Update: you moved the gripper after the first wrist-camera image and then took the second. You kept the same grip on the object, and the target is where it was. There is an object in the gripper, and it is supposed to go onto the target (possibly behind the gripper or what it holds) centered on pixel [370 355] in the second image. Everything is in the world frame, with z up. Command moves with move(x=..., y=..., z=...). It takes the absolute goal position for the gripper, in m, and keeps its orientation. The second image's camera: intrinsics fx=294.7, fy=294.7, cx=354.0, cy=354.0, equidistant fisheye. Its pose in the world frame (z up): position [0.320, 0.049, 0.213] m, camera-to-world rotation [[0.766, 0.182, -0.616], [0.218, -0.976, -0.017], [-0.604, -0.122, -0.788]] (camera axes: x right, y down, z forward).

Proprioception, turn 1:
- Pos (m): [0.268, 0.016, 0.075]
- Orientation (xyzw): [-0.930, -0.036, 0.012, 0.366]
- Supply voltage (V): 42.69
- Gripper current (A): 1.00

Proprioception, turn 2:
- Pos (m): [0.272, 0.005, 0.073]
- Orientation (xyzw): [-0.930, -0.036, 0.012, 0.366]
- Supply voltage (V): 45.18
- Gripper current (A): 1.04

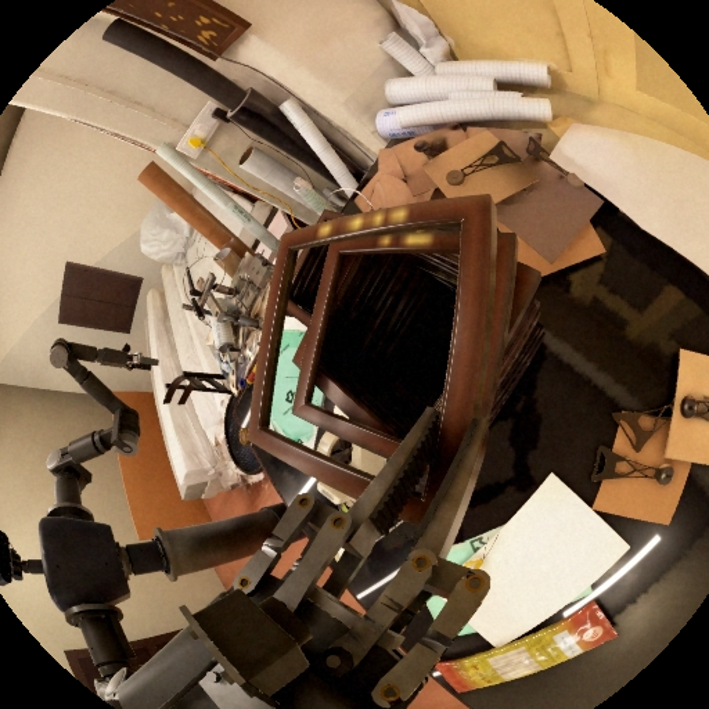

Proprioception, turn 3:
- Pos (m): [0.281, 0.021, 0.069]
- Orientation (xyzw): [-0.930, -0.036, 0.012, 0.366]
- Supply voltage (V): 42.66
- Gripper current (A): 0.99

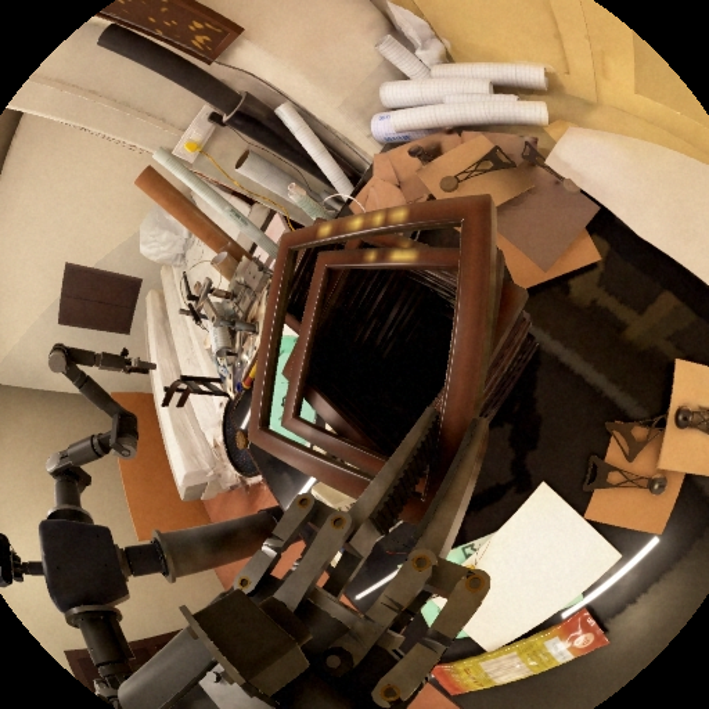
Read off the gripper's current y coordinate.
0.021
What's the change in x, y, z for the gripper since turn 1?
[0.013, 0.005, -0.006]
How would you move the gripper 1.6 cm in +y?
move(x=0.281, y=0.037, z=0.069)
